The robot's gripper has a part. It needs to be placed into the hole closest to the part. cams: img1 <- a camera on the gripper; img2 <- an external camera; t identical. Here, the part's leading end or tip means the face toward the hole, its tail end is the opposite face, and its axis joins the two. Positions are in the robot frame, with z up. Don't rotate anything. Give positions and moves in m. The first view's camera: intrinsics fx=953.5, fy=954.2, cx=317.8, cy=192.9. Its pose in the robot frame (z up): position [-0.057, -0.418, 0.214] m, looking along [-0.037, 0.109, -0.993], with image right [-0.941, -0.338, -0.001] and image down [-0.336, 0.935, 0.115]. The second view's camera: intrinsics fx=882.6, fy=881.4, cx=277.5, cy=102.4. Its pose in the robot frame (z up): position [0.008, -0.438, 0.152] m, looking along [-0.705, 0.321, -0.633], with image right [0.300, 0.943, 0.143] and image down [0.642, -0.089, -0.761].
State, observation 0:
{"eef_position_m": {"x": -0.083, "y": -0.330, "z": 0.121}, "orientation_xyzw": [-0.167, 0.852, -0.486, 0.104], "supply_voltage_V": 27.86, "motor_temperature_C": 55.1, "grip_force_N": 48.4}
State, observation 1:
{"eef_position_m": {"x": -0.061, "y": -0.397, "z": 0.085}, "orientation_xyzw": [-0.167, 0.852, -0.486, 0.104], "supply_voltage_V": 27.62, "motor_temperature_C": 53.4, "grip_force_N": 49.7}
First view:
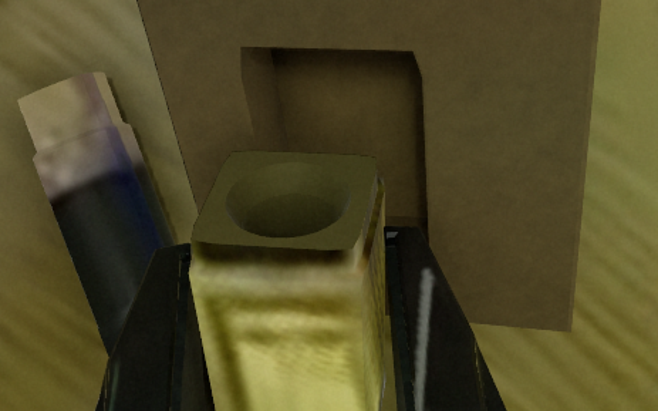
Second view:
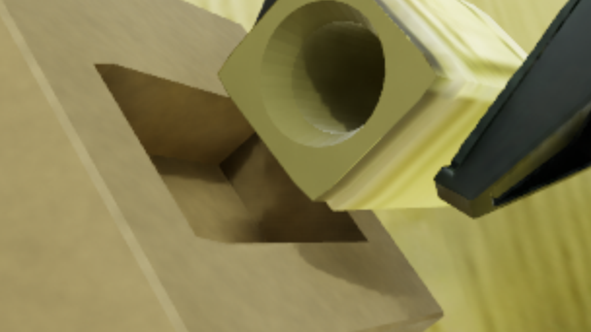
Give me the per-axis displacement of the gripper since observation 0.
{"x": 0.022, "y": -0.067, "z": -0.036}
